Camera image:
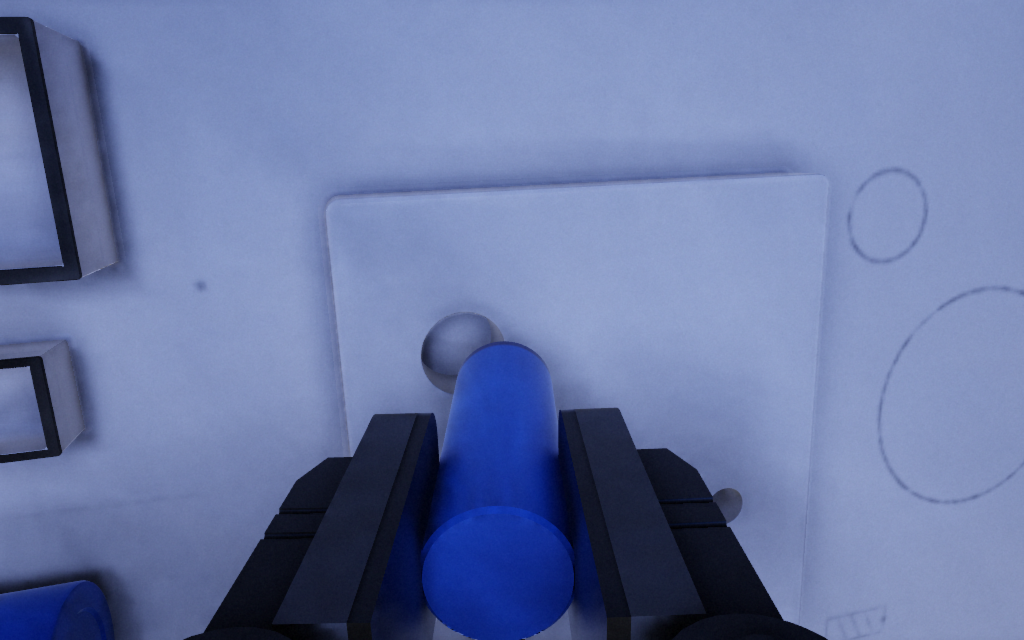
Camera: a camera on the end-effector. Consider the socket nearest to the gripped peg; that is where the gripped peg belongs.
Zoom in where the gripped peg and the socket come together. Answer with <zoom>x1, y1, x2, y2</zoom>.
<zoom>320, 210, 750, 640</zoom>
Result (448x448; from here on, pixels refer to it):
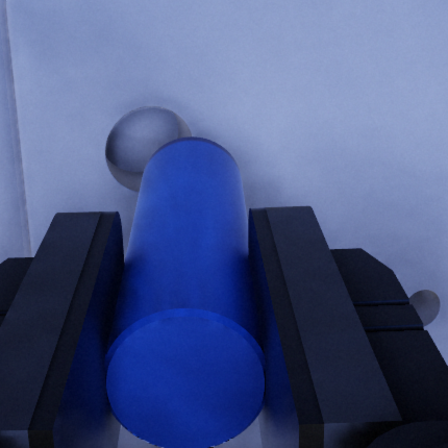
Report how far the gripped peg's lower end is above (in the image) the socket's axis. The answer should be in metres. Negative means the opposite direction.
0.0003
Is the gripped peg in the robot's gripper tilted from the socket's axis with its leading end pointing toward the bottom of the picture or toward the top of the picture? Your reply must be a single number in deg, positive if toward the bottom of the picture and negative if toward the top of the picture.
-4.1
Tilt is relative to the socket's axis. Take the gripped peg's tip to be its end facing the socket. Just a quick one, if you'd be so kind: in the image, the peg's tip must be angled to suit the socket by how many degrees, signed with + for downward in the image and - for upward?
+4.1°
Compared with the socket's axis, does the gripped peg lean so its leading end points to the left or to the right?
Right
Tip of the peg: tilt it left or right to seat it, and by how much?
Left by 14.0°
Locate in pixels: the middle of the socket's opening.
(150, 150)
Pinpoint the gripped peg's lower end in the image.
(191, 182)
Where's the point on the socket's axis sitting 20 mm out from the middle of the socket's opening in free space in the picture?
(172, 183)
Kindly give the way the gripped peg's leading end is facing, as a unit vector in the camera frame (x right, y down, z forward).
[0.00, -0.29, 0.96]
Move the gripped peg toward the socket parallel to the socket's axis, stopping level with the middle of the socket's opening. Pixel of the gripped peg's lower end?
(165, 148)
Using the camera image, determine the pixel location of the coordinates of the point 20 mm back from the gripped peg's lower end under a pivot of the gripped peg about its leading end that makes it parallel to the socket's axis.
(226, 228)
